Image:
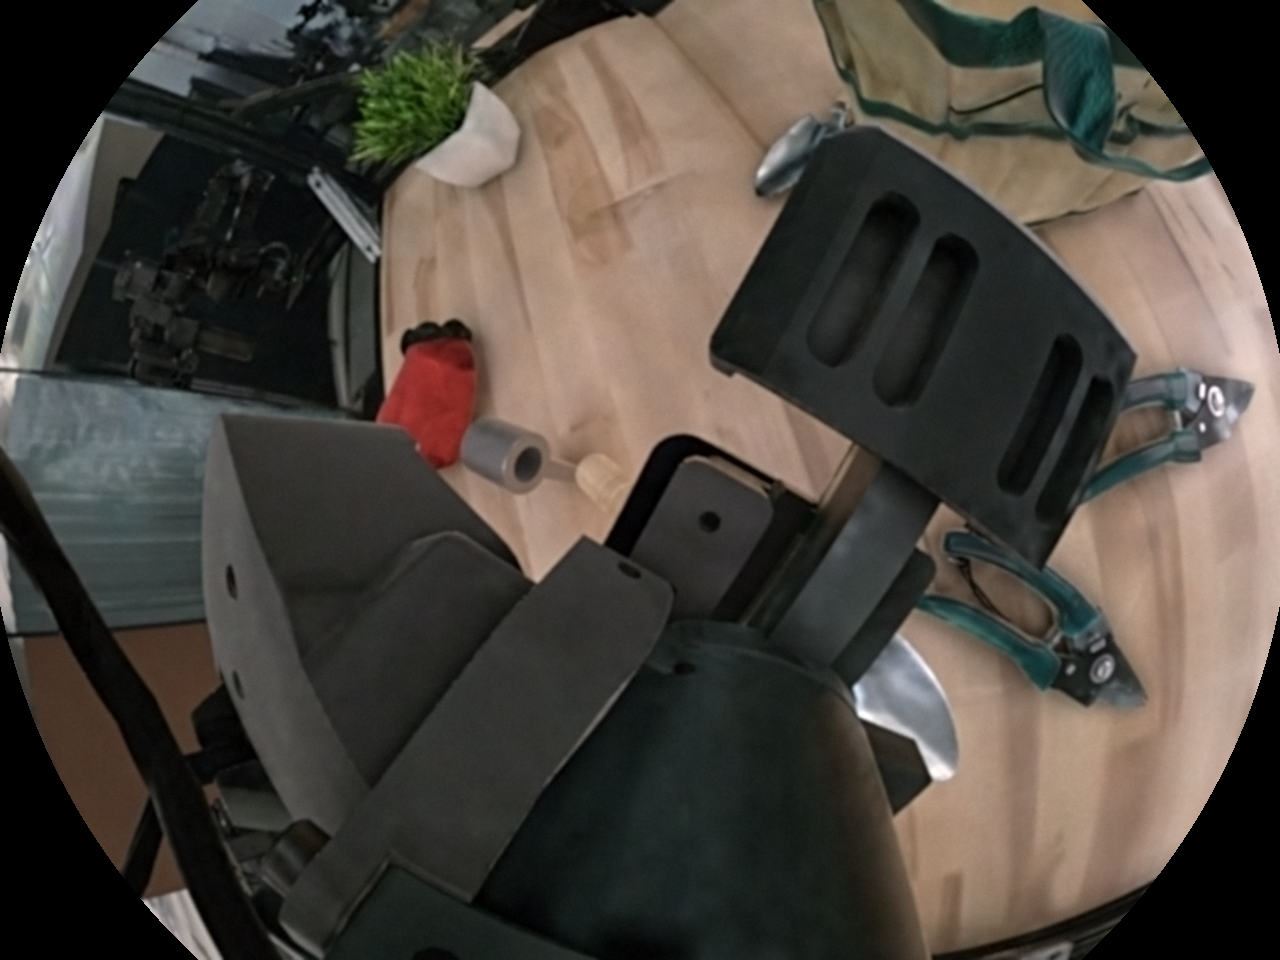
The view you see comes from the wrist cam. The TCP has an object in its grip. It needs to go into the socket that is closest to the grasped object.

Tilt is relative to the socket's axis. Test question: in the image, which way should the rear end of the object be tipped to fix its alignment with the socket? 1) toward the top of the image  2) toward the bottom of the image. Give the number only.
1

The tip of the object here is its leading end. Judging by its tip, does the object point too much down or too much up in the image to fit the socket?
up

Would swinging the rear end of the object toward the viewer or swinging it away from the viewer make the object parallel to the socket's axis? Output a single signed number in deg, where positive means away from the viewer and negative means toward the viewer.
10.8
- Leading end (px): x=588, y=467
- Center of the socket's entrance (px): x=528, y=464
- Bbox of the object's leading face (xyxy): [573, 452, 603, 482]
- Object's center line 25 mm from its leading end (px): x=624, y=499
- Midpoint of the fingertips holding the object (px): x=708, y=566
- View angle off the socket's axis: 49.3°
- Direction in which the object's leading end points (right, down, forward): [-0.62, -0.51, 0.60]
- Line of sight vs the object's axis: 47.0°
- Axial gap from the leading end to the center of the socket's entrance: 30.4 mm
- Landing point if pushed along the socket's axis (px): x=537, y=446
